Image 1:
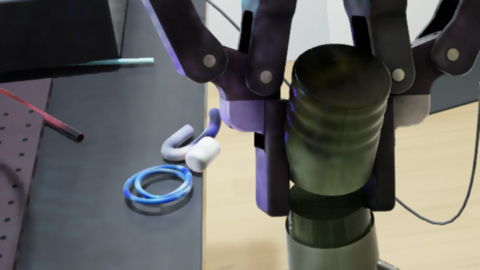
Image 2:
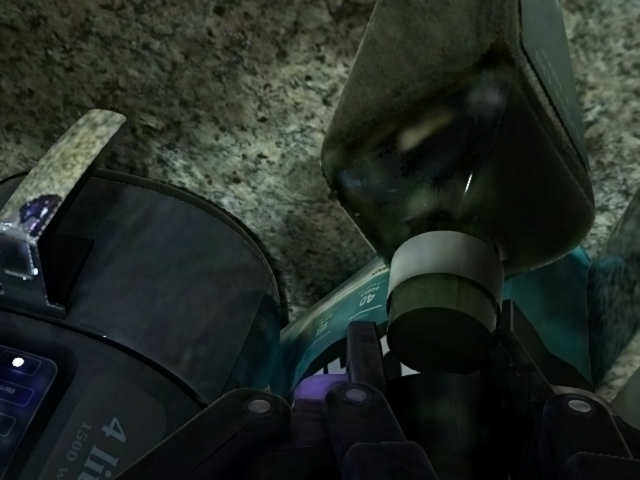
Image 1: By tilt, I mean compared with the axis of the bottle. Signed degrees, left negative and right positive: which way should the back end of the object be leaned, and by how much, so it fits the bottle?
-12°
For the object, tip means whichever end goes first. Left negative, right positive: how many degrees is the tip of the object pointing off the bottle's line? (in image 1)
-12°
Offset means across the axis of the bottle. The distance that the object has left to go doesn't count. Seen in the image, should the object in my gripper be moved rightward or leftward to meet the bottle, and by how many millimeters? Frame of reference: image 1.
Leftward, 0.7 mm
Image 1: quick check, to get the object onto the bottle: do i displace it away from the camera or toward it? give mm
away from the camera, 2.1 mm
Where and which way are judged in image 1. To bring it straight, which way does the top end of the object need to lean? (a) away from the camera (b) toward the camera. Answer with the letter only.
a
